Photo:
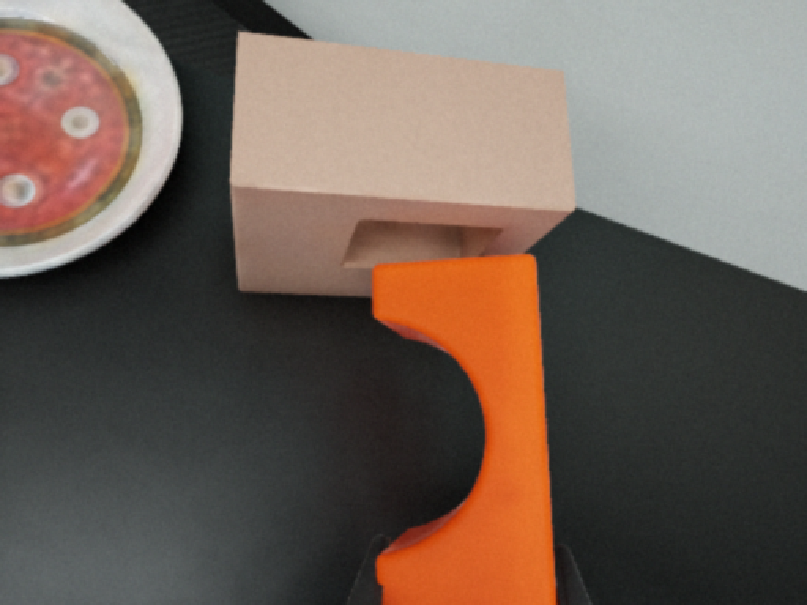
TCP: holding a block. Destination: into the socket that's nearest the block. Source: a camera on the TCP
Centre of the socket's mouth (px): (416, 249)
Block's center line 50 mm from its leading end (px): (469, 541)
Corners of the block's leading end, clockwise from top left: (370, 262), (535, 251), (534, 285), (401, 293)
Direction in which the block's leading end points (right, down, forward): [-0.02, -0.98, 0.18]
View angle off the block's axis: 77 degrees
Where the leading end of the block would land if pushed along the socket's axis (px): (457, 225)
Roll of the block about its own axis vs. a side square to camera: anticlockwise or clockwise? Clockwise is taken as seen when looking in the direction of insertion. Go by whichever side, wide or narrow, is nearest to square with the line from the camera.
Anticlockwise
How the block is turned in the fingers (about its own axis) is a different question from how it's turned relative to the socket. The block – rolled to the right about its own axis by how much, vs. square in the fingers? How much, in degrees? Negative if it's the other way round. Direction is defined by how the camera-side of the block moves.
-6
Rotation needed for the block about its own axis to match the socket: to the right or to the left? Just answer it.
Right
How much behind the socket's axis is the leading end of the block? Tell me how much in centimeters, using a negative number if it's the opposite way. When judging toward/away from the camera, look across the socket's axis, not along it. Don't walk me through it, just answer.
-1.31
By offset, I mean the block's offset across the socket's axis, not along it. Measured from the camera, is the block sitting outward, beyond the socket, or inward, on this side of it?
Inward
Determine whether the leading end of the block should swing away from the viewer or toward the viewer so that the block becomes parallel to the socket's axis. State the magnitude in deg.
Away, 5 degrees
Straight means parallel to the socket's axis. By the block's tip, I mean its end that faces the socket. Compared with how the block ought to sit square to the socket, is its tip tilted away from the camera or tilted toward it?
Toward it
